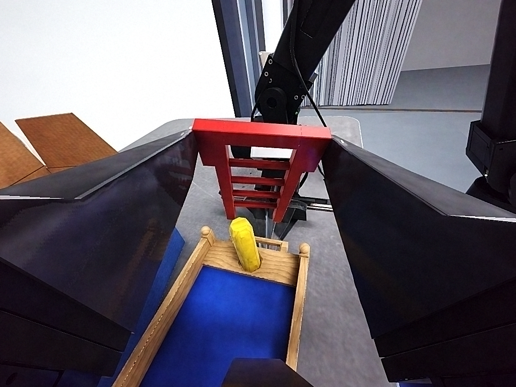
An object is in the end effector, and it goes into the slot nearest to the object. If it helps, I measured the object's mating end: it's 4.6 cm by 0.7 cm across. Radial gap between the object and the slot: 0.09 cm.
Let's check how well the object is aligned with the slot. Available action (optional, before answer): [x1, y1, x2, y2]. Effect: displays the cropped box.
[120, 40, 340, 260]
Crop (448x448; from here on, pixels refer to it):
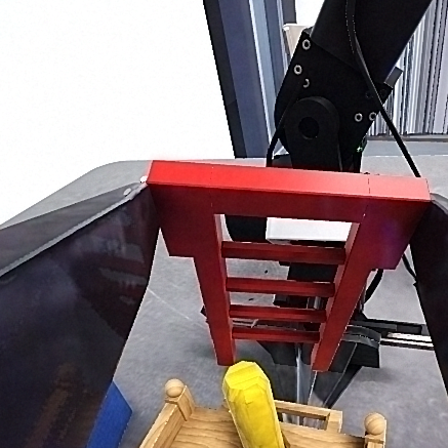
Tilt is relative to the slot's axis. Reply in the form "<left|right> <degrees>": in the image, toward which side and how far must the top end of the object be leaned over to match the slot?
left 6
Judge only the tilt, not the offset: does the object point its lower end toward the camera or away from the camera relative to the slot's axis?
Away
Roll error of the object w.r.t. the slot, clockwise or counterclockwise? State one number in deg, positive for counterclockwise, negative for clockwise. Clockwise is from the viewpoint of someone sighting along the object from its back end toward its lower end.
14
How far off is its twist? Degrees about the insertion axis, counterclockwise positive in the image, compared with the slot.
+14
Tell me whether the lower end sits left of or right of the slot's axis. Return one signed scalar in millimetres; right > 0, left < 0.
2
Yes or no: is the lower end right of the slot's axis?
Yes
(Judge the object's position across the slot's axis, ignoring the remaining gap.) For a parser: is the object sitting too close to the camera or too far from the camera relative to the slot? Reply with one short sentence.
It is too close to the camera.
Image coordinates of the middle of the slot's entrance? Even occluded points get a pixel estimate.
[278, 412]
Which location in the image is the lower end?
[272, 364]
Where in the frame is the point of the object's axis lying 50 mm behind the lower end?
[278, 306]
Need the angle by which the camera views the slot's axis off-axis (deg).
35°
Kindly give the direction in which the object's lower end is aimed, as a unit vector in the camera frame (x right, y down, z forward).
[-0.05, 0.50, 0.87]
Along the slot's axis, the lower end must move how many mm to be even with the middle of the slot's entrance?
38 mm
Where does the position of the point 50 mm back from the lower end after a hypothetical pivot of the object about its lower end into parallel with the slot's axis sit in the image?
[252, 269]
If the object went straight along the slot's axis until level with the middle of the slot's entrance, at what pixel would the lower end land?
[283, 416]
